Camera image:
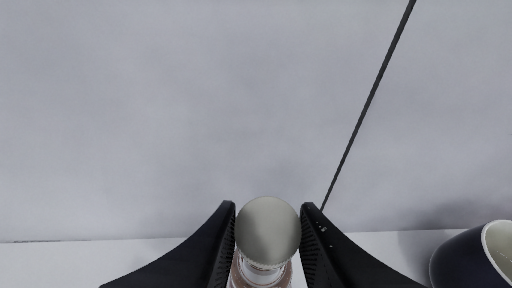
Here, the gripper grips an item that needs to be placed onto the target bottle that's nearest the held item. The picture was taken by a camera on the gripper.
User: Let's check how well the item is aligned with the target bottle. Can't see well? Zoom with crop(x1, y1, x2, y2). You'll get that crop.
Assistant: crop(190, 158, 320, 288)
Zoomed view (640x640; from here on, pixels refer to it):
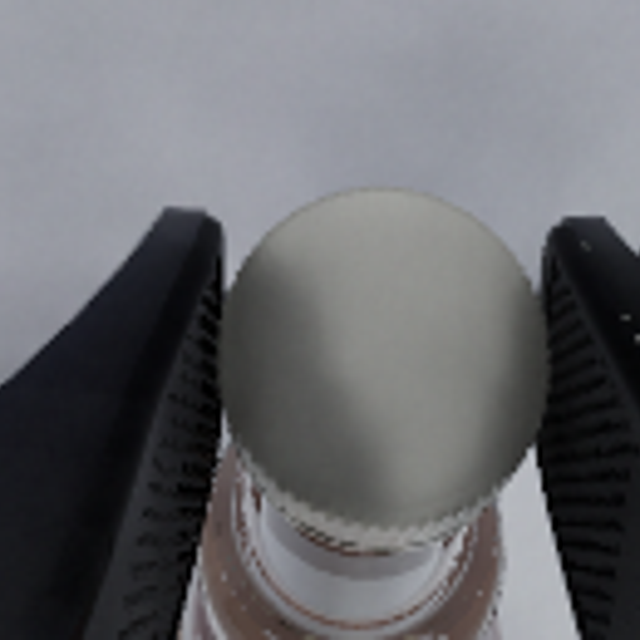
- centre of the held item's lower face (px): x=377, y=380
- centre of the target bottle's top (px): x=362, y=449
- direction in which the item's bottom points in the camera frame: [0.00, 0.55, 0.84]

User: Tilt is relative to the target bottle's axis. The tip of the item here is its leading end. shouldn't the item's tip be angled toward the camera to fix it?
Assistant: yes

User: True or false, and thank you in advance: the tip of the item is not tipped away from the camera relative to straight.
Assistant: False

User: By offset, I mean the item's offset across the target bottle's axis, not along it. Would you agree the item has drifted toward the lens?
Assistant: No

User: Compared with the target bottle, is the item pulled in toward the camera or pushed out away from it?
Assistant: Pushed out
